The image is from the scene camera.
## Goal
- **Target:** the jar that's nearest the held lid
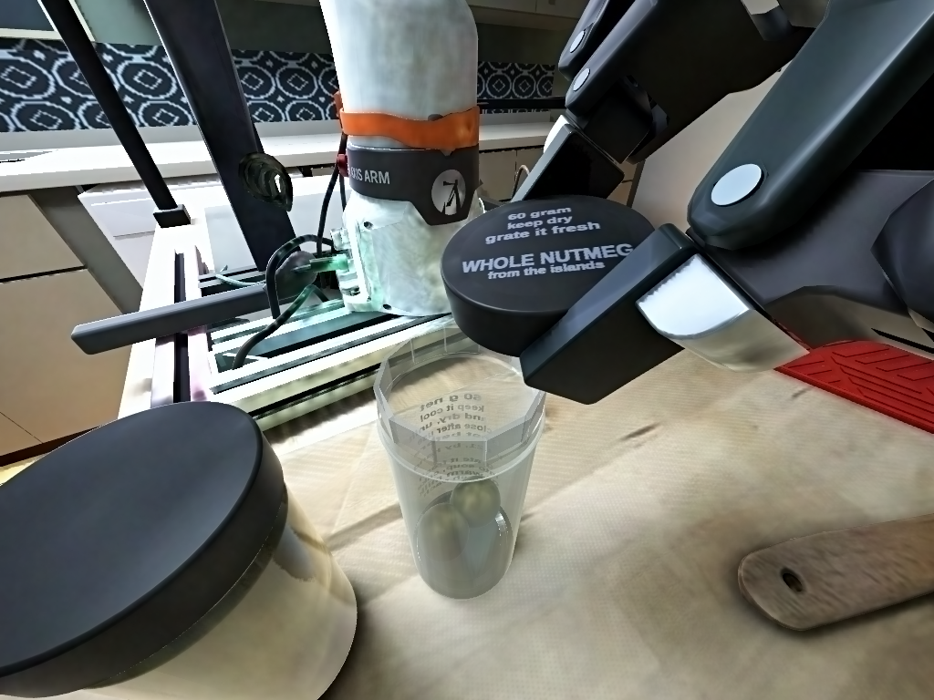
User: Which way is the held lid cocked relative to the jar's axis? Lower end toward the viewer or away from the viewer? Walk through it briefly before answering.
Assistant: Lower end at (542, 287)
10 mm back along its center line: (541, 254)
If it were straight, that would be at (547, 251)
The difference has a component of 3.0 px toward the viewer
At about 1.51 px/mm, that's 3.0 / 1.51 = 2.0 mm
Its back end leans asin(2.0 / 10) = 12° that way, so its lower end points away from the viewer
Answer: Away
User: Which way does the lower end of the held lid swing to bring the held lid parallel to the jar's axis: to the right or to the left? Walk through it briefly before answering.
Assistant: Lower end at (542, 287)
10 mm back along its center line: (541, 254)
If it were straight, that would be at (547, 251)
The difference has a component of 6.6 px to the left
At about 4.1 px/mm, that's 6.6 / 4.1 = 1.6 mm
Its back end leans asin(1.6 / 10) = 9° that way, so its lower end points to the right
Answer: Left
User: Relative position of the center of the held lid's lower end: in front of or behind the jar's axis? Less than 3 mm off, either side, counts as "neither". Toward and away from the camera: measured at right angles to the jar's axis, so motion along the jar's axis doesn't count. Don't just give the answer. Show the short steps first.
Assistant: Lower end at (542, 287), jar at (460, 371)
Gap along the axis ≈ 16.1 mm
Pushed straight on, it lands at (534, 336)
Its miss has a component of 40.9 px away from the viewer
Scale that way ≈ 2.2 px/mm
Offset = 40.9 / 2.2 = 18.6 mm
Answer: Behind
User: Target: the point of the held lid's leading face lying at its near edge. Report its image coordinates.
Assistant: (549, 360)
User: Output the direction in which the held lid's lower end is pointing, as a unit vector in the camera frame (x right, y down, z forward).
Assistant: [0.19, 0.65, 0.73]
